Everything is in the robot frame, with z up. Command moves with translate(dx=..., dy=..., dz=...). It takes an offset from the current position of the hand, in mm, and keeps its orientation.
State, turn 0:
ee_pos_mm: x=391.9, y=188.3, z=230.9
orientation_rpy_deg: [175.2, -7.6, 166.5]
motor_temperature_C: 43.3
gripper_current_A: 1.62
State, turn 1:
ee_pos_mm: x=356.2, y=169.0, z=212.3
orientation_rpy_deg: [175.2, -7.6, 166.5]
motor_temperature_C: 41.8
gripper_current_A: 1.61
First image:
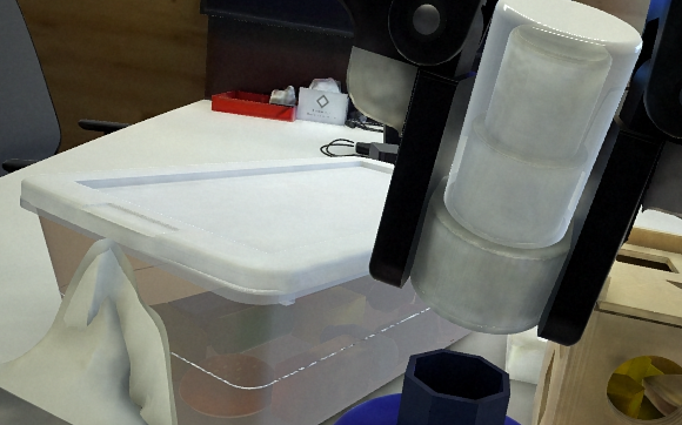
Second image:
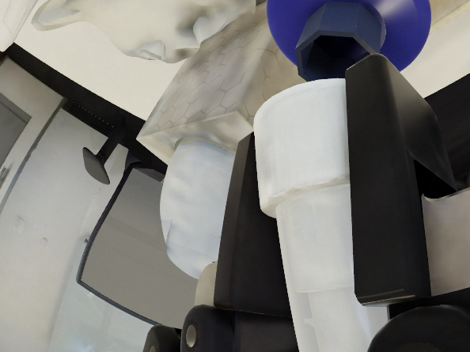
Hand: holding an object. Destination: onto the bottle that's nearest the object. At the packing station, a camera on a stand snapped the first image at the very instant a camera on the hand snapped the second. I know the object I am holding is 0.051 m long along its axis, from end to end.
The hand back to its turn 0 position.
translate(dx=35.7, dy=19.3, dz=18.6)
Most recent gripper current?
1.61 A
